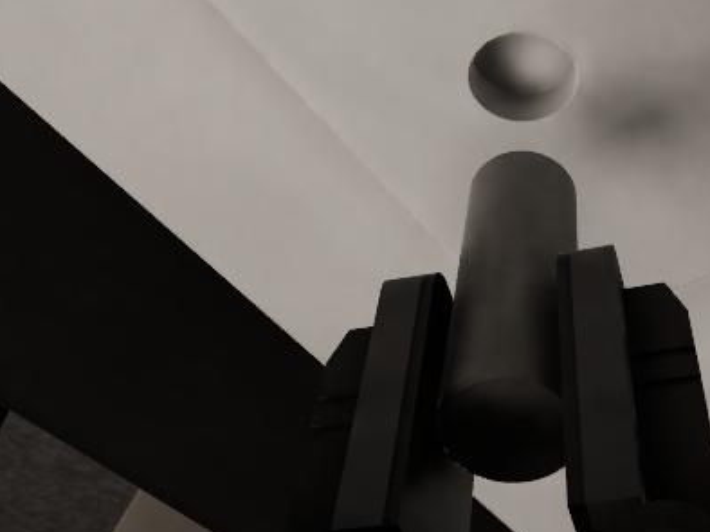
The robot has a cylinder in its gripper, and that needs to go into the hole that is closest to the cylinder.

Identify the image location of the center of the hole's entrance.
(523, 78)
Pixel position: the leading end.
(522, 195)
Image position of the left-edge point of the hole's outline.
(468, 77)
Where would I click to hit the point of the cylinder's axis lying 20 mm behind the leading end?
(518, 273)
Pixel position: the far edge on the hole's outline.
(522, 121)
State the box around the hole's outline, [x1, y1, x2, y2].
[468, 32, 577, 121]
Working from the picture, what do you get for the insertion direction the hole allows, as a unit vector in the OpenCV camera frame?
[0.07, -0.60, 0.79]
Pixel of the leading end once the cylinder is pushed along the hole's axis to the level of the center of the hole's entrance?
(524, 124)
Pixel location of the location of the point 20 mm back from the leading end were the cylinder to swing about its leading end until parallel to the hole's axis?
(520, 295)
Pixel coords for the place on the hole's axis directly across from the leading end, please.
(521, 148)
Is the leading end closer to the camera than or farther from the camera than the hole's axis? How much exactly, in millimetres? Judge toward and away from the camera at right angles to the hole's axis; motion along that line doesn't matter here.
9.1 mm farther
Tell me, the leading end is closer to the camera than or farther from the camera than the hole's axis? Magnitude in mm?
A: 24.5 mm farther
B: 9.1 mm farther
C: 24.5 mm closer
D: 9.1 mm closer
B
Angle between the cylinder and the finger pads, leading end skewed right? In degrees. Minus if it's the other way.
0
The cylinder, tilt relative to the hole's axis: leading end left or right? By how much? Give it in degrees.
1° right
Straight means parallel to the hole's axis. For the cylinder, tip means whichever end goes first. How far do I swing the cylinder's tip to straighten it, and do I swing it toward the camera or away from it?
11°, toward the camera
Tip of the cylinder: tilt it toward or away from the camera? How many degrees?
Toward, 11°
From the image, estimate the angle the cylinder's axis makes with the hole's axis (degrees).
11
